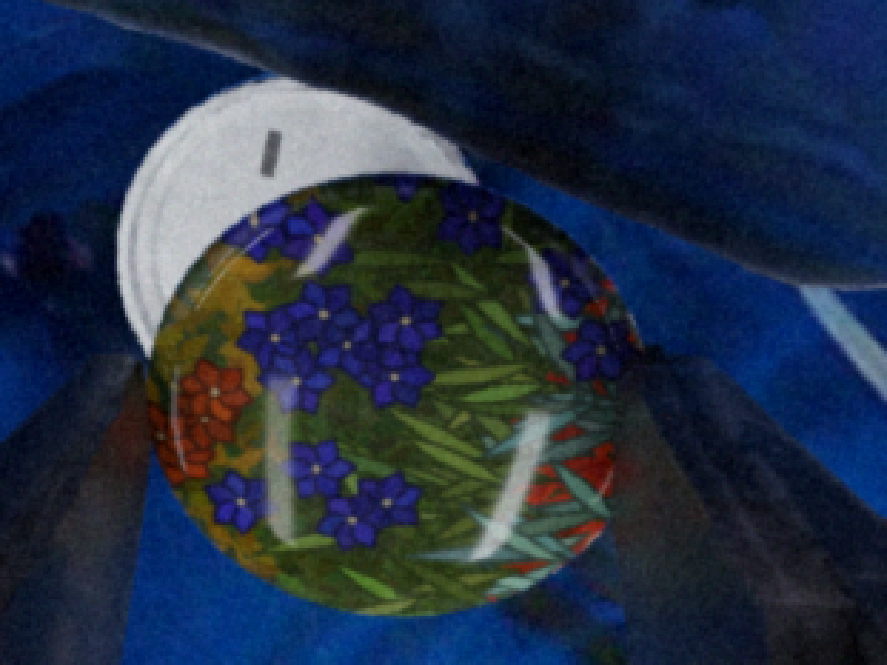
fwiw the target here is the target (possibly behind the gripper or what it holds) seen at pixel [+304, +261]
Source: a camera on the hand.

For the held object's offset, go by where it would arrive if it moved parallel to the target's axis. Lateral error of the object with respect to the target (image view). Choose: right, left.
Right
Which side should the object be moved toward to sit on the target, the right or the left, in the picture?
left
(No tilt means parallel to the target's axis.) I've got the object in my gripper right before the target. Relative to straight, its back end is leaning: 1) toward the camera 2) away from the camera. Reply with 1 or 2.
2
